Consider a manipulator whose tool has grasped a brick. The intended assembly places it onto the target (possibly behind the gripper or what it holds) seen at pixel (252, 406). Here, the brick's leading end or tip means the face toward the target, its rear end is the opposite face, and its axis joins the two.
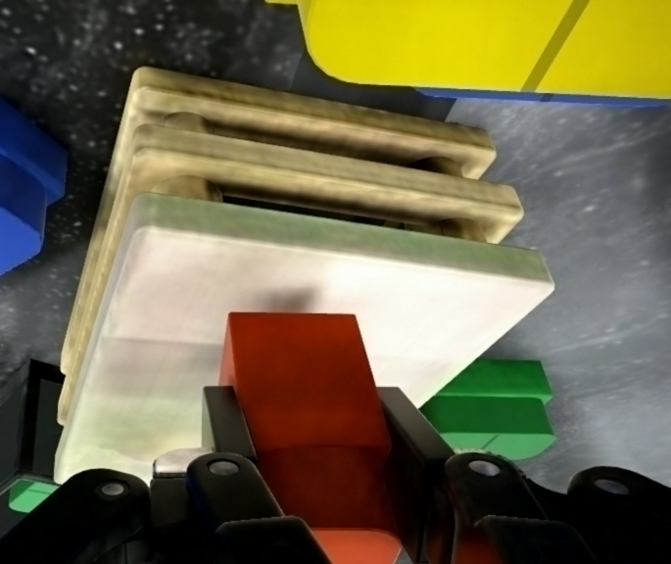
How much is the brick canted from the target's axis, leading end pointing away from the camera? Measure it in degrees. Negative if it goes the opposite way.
11.2
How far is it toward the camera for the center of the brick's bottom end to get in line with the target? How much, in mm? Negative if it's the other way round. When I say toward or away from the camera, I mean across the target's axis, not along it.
-7.9
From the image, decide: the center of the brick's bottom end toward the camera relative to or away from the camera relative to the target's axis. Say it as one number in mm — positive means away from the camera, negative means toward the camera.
-7.9
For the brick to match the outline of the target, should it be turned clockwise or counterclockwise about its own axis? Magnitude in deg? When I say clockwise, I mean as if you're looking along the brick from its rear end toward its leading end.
Clockwise, 11.4 deg
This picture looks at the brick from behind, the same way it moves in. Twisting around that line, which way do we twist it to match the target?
Clockwise.
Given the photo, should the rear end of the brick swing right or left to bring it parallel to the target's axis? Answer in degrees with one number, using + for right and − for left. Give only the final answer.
-1.1
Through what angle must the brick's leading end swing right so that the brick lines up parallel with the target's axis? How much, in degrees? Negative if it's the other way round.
1.1
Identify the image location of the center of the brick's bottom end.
(259, 461)
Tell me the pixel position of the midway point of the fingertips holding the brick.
(298, 425)
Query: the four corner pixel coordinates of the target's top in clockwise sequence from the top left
(134, 226), (564, 286), (313, 501), (50, 484)
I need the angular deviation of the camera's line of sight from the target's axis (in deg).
64.1 deg
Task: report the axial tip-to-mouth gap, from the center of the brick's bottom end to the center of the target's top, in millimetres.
21.7 mm
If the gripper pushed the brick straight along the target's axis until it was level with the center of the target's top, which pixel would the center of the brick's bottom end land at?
(252, 395)
